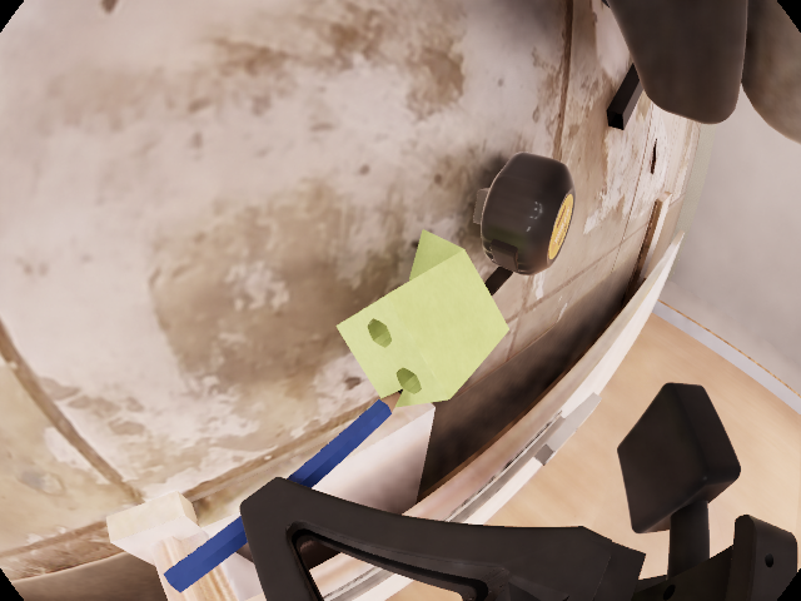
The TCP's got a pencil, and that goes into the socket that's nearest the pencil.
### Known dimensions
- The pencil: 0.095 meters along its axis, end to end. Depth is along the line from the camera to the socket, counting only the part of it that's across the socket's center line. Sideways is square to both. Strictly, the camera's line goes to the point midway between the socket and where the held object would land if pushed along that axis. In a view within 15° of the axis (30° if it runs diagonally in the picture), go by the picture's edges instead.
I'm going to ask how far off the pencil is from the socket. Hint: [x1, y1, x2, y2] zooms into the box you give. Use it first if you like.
[330, 340, 460, 470]
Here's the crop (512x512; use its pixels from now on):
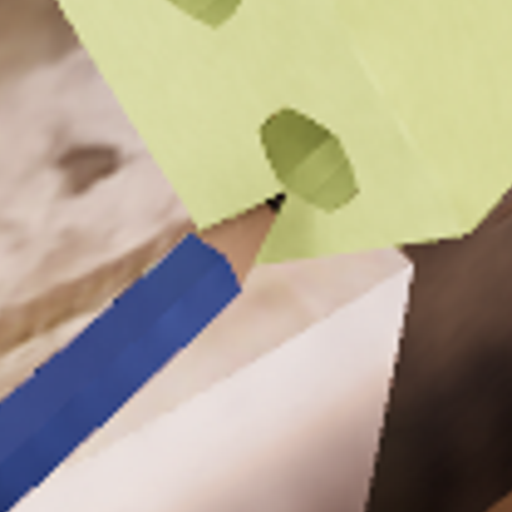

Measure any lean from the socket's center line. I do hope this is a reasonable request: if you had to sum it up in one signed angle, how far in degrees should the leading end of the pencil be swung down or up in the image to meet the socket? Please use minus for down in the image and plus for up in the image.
-2°

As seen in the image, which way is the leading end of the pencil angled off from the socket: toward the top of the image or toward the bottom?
top

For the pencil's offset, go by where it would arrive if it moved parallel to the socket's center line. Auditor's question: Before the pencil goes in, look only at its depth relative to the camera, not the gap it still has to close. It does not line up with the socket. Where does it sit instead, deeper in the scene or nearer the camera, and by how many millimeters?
Deeper in the scene, 2.7 mm

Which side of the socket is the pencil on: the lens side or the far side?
the far side

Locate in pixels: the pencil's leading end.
[287, 192]

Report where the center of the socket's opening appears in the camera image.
[307, 160]

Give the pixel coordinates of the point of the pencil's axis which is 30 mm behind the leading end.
[48, 414]

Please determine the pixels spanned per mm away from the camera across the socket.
6.7

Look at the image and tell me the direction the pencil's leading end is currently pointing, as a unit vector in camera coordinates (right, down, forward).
[0.60, -0.41, 0.68]

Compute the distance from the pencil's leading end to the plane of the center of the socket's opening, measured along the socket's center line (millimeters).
2.0 mm

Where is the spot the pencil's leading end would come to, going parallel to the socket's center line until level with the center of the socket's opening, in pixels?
[301, 180]
